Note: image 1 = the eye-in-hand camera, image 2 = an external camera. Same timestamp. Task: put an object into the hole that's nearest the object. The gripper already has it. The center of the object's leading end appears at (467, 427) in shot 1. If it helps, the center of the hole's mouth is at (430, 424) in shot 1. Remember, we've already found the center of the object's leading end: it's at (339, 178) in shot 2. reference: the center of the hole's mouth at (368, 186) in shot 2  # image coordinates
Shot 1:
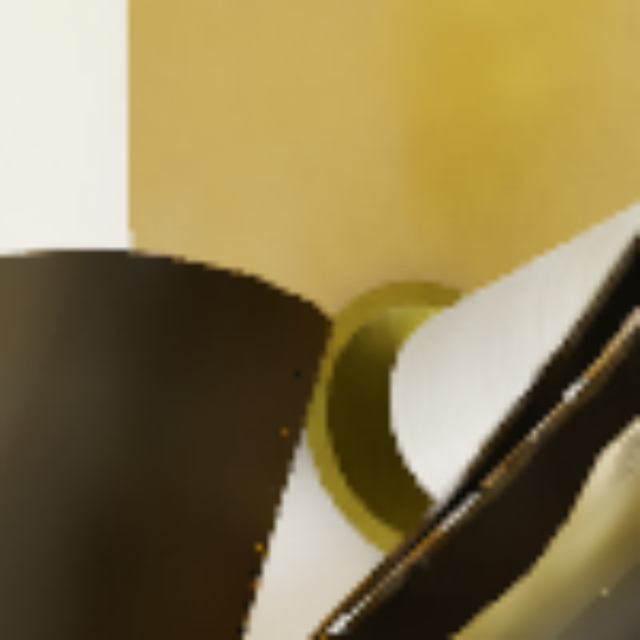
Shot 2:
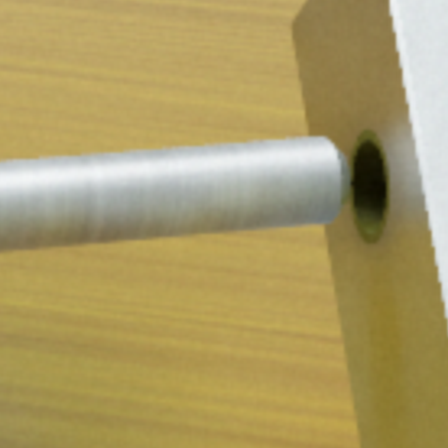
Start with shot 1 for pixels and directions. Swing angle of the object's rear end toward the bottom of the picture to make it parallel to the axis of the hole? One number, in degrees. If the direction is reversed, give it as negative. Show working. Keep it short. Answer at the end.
Leading end at (467, 427)
10 mm back along its center line: (622, 345)
If it were straight, that would be at (632, 363)
The difference has a component of 20.1 px toward the top of the picture
At about 29.4 px/mm, that's 20.1 / 29.4 = 0.7 mm
Its rear end leans asin(0.7 / 10) = 4° that way, so its leading end points toward the bottom of the picture
=> 4
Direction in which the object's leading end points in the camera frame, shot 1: [-0.64, 0.34, 0.69]
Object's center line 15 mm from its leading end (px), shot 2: (184, 191)
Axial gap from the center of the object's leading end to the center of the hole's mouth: 2.8 mm
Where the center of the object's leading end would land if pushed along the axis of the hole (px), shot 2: (368, 177)
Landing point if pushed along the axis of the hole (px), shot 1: (423, 444)
